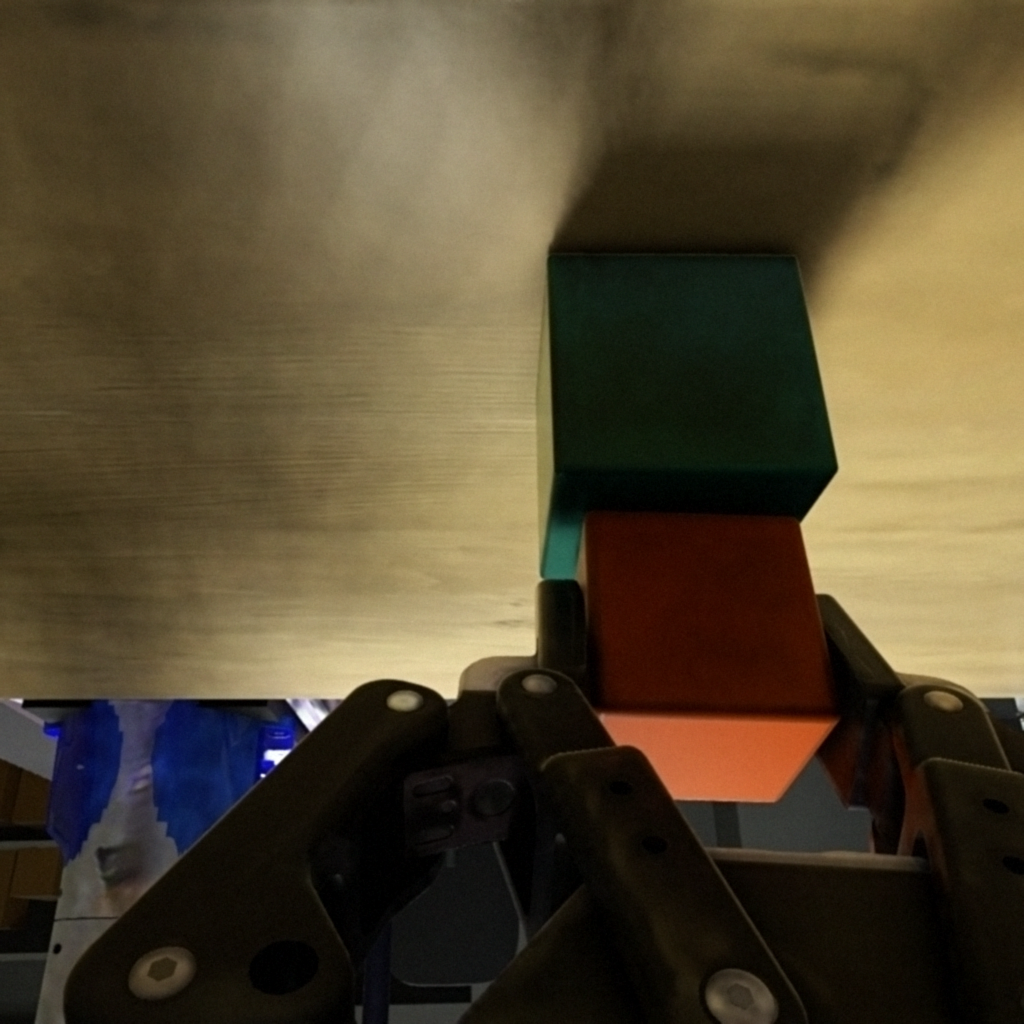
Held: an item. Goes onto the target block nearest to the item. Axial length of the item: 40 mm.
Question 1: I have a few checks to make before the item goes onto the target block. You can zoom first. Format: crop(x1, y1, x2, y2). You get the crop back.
crop(470, 390, 970, 890)
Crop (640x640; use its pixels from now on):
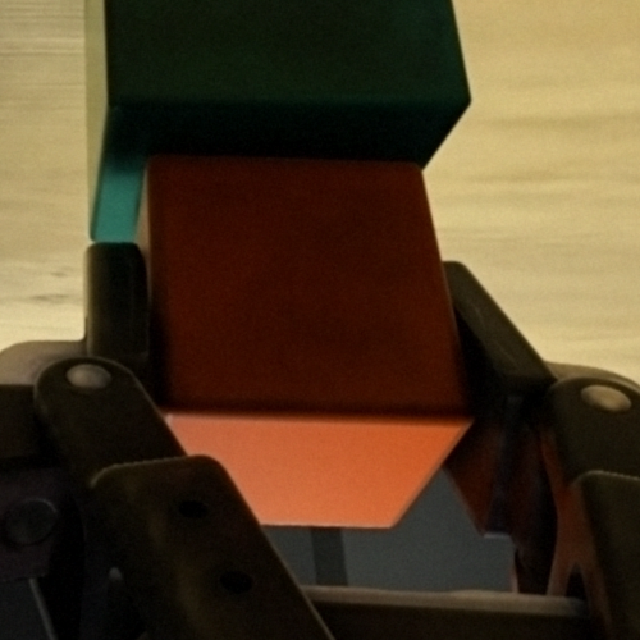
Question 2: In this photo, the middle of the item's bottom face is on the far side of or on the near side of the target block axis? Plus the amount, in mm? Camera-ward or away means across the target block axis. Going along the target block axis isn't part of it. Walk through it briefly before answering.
Leading end at (262, 228), target block at (258, 183)
Gap along the axis ≈ 6.4 mm
Pushed straight on, it lands at (258, 191)
Its miss has a component of 7.4 px to the far side
Scale that way ≈ 2.64 px/mm
Offset = 7.4 / 2.64 = 2.8 mm
So: 2.8 mm to the far side
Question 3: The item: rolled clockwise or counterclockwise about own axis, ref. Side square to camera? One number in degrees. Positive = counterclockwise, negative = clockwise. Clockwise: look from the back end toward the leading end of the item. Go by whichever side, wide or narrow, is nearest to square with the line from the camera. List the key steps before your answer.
Across its leading end, its midline runs from (136, 224) to (388, 232)
Square to the camera, that would run from (137, 239) to (392, 216)
So it's rolled about 13° clockwise
So: -13
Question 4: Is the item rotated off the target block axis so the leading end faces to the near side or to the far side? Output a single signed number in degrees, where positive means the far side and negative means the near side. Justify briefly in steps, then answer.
If it were straight, the item would be seen about 68° from end-on
It's seen about 57° from end-on
Its back end leans 68 - 57 = 11° to the near side, so its leading end points to the far side
So: 11
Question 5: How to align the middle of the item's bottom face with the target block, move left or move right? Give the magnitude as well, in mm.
0.1 mm right
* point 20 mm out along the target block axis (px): (271, 306)
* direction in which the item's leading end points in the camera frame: [0.02, -0.80, 0.60]
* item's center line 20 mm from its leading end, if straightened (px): (275, 353)
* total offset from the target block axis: 2.8 mm
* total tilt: 11°
